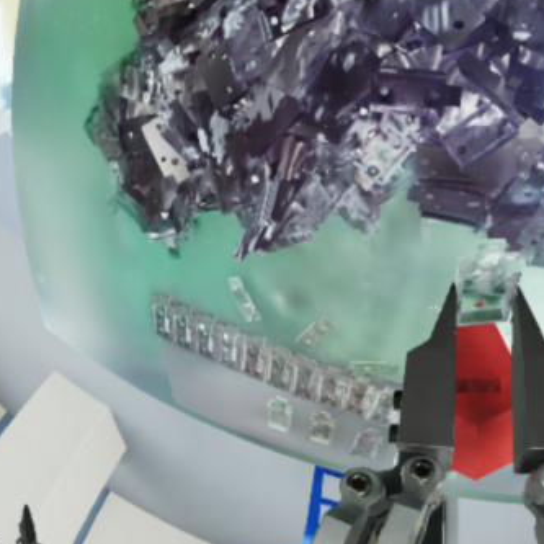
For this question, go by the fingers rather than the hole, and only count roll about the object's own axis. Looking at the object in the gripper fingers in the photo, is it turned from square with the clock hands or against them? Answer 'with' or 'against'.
against

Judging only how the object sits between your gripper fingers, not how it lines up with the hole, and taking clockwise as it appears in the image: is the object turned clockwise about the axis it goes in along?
No

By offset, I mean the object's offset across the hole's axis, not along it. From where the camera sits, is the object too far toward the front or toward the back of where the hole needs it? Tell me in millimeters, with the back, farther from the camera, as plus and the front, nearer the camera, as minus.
+3.1 mm

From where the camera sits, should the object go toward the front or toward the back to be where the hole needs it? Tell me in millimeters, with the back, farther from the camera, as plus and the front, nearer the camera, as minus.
-3.1 mm

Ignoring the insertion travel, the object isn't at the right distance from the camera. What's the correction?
Bring it closer to the camera.

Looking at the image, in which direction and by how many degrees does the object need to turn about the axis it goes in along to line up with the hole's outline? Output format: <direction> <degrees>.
clockwise 9

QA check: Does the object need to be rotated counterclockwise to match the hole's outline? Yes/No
No

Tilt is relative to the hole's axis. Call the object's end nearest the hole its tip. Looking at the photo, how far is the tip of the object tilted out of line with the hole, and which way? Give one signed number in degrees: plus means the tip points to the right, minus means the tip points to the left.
-5°

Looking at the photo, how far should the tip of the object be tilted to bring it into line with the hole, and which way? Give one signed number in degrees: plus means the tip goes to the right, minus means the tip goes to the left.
5°

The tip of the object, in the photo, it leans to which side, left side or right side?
left

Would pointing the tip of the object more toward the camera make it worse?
No

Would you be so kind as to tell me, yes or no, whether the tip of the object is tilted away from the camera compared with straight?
Yes
